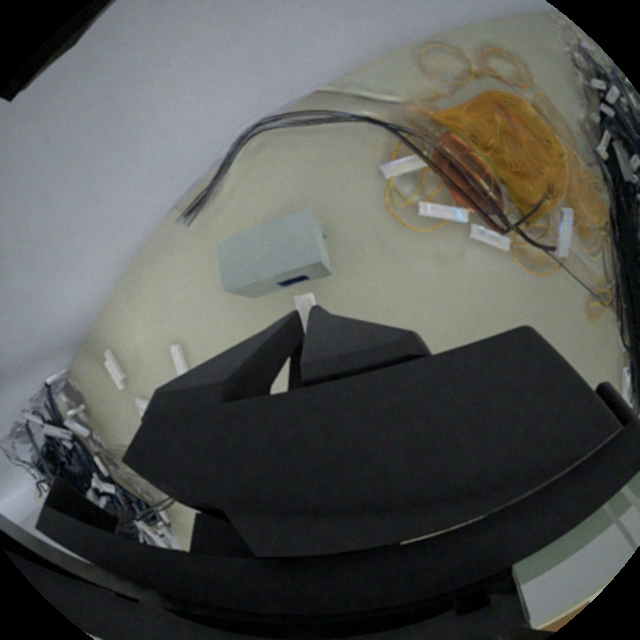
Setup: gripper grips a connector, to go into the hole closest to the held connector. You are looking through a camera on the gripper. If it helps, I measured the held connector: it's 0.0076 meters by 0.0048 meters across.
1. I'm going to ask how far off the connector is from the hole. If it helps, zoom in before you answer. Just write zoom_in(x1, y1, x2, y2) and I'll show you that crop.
zoom_in(270, 230, 370, 330)
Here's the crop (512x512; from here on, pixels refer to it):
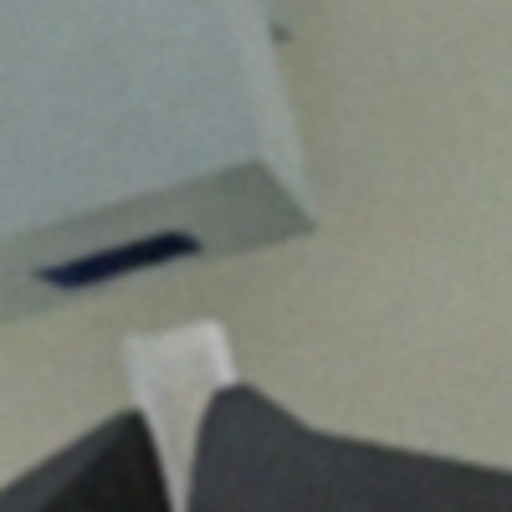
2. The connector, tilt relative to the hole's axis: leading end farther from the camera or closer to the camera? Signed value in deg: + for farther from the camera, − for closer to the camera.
0
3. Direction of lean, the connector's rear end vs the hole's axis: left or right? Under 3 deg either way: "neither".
neither
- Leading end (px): (170,327)
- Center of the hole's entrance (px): (121,261)
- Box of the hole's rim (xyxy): [36, 230, 201, 289]
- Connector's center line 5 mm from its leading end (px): (183,383)
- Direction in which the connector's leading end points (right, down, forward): [-0.24, -0.97, 0.07]
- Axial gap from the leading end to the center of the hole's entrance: 0.71 cm
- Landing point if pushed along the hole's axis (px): (151,249)
